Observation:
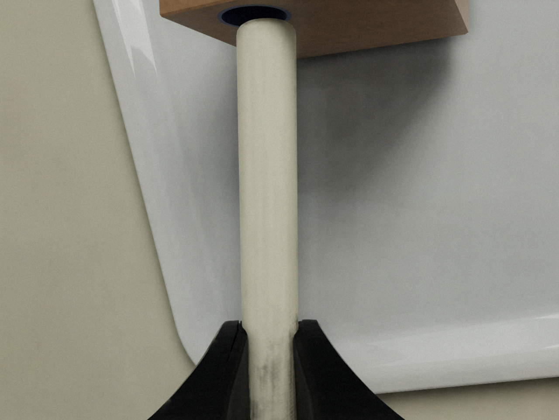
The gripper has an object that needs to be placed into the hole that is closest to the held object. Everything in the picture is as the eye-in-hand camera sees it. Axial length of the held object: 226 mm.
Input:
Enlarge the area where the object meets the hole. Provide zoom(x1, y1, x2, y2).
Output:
zoom(130, 0, 390, 260)
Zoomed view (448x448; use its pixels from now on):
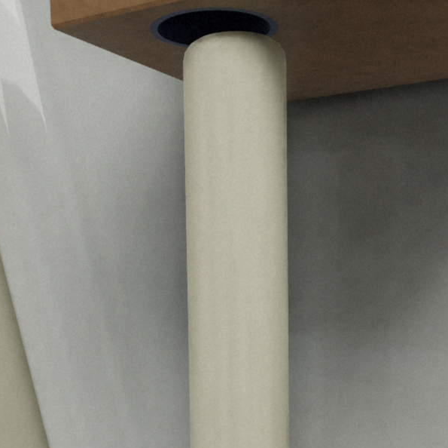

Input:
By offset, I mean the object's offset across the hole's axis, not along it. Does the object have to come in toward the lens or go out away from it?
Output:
out

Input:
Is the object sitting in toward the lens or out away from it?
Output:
in

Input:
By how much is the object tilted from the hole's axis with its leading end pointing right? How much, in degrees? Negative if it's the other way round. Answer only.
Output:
0

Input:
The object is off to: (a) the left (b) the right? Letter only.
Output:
b

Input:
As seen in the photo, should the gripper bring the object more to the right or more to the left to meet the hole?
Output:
It should bring it more to the left.
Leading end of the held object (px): [234, 41]
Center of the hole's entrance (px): [214, 29]
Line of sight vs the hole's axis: 72 deg
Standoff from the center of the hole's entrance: 0.0027 m
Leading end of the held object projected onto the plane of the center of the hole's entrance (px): [233, 21]
